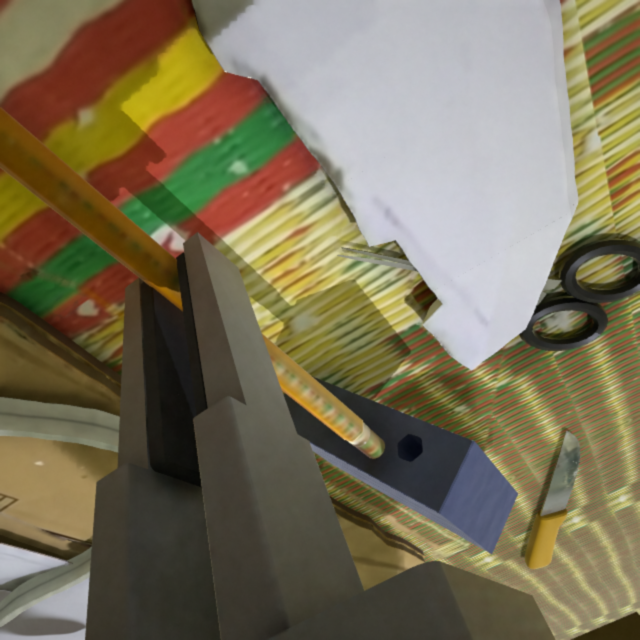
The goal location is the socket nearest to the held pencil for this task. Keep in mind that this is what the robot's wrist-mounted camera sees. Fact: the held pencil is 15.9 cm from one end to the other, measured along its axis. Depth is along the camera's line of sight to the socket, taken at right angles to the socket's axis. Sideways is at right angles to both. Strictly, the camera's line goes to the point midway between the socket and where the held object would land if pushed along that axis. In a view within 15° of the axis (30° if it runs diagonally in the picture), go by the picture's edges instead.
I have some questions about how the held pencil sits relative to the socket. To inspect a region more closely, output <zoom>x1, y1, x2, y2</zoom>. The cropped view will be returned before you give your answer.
<zoom>310, 380, 440, 510</zoom>
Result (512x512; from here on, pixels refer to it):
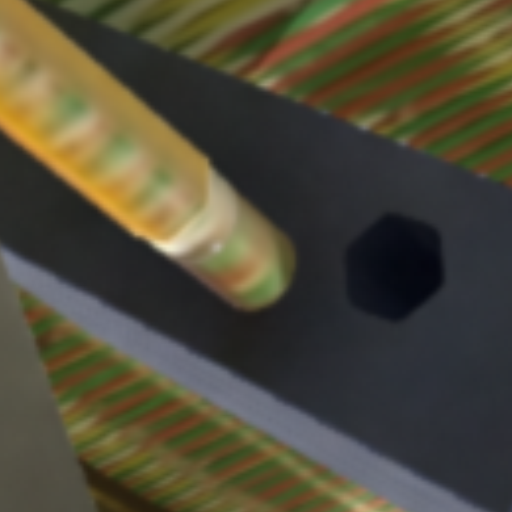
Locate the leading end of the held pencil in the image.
[264, 274]
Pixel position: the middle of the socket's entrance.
[393, 266]
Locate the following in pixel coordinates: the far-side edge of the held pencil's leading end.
[239, 251]
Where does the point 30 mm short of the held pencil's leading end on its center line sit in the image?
[46, 93]
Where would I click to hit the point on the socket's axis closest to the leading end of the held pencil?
[375, 249]
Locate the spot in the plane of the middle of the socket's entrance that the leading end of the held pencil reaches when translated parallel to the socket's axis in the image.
[283, 290]
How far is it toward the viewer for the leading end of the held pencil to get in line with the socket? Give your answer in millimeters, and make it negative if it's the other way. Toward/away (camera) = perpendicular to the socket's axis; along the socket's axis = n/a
6
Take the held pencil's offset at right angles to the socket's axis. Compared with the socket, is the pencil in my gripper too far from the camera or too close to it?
It's too far from the camera.
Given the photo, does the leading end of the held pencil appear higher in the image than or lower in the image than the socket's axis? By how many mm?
lower, 7 mm
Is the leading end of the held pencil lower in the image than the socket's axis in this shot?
yes
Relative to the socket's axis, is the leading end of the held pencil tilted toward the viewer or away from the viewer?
toward
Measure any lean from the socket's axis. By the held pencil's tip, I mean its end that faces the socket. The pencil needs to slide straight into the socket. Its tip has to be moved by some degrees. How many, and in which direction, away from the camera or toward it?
5.6 degrees, away from the camera.
